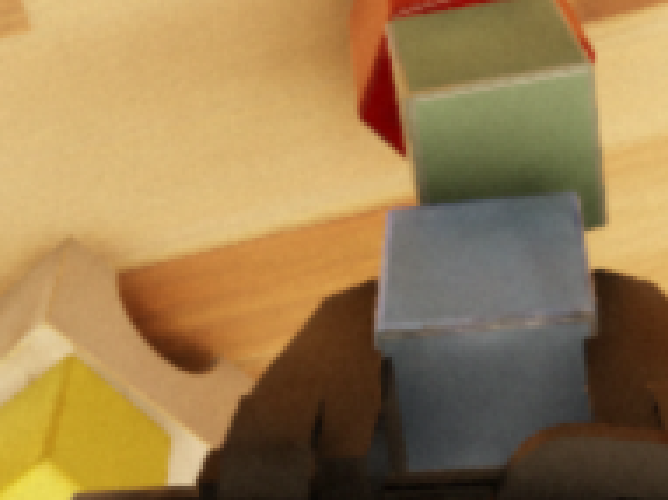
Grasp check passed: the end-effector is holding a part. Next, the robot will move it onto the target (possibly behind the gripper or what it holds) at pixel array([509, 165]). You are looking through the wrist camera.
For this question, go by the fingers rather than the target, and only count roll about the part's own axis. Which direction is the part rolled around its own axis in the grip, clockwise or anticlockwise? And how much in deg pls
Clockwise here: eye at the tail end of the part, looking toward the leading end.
Clockwise, 1 degree

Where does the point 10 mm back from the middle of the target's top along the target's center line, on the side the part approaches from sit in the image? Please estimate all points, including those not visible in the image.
(522, 201)

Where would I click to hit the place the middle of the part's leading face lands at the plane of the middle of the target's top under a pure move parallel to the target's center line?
(485, 265)

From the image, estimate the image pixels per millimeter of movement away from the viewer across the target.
5.6

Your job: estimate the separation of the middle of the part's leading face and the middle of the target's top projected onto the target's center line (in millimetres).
2.8 mm

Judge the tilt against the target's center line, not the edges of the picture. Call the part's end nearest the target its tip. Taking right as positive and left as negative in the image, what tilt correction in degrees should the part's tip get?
-5°

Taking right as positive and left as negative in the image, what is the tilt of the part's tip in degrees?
5°

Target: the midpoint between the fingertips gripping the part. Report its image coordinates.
(492, 343)

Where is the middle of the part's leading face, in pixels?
(488, 276)

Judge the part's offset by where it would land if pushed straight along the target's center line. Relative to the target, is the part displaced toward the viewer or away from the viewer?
Away from the viewer

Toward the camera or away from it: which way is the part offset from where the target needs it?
Away

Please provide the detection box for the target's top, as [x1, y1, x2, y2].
[403, 63, 608, 262]

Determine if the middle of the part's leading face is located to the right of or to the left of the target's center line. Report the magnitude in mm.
Left, 8.5 mm

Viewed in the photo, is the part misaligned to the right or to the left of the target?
Left

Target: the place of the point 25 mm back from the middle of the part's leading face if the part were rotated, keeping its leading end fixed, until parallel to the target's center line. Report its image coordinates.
(521, 386)

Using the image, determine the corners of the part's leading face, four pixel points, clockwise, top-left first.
(384, 205), (576, 186), (586, 343), (404, 360)

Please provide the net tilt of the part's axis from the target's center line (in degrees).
5 degrees
